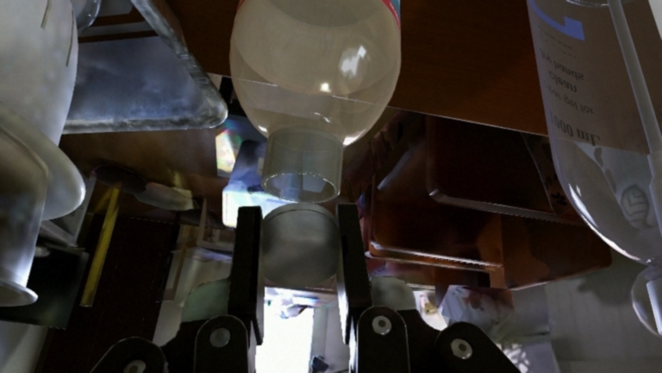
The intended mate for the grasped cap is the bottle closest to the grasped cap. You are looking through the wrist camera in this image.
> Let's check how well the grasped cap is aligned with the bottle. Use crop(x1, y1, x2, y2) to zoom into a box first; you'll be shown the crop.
crop(230, 160, 410, 340)
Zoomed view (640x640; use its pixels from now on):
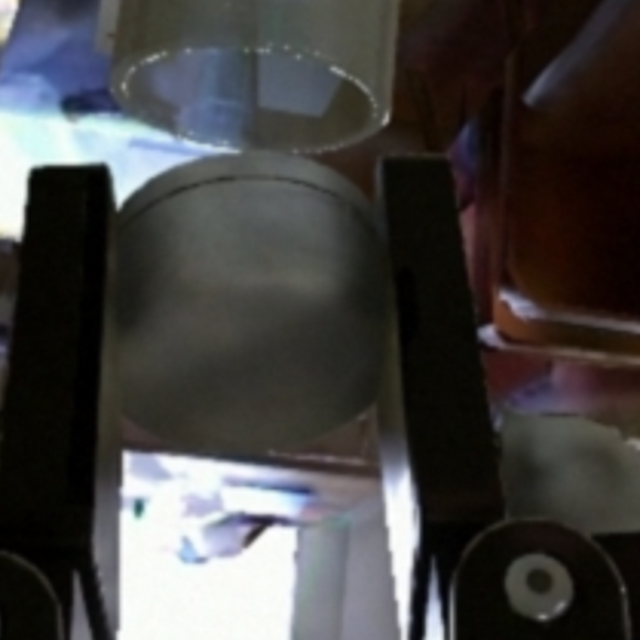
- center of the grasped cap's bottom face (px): (244, 248)
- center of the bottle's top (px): (249, 103)
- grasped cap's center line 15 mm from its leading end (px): (250, 372)
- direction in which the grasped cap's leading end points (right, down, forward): [-0.10, -0.65, 0.75]
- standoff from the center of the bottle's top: 10 mm
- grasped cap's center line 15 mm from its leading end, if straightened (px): (226, 404)
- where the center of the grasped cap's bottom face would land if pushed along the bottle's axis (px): (255, 147)

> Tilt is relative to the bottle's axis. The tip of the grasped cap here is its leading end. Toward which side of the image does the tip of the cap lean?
Left

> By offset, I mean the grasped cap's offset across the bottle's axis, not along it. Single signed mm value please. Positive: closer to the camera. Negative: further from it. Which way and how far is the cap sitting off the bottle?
-11

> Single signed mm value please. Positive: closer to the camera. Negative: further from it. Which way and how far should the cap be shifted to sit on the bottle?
11

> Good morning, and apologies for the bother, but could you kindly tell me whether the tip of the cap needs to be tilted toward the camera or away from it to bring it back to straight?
Toward

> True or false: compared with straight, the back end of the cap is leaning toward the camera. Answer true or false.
true
